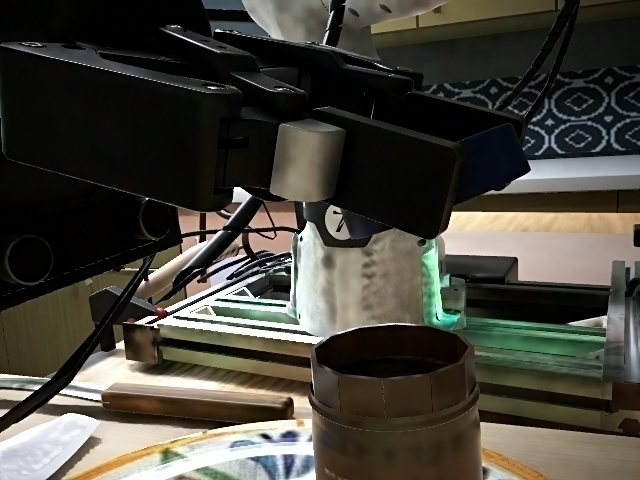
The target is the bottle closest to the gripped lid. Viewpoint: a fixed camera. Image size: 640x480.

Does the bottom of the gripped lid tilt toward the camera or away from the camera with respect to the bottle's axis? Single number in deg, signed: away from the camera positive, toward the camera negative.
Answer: -4
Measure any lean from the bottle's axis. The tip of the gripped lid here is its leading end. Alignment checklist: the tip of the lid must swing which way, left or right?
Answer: left
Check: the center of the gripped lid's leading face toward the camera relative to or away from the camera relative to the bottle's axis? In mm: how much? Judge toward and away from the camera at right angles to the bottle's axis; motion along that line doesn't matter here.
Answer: Away, 8 mm
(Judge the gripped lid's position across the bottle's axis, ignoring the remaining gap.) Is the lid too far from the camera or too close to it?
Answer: Too far from the camera, by 8 mm.
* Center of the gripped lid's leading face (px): (438, 205)
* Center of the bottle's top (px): (389, 346)
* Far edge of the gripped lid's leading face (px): (436, 201)
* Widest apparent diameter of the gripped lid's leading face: 192 px
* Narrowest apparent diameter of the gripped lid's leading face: 11 px
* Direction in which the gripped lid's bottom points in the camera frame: [0.37, 0.93, 0.04]
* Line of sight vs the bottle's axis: 70°
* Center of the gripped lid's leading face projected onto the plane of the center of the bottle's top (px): (442, 336)
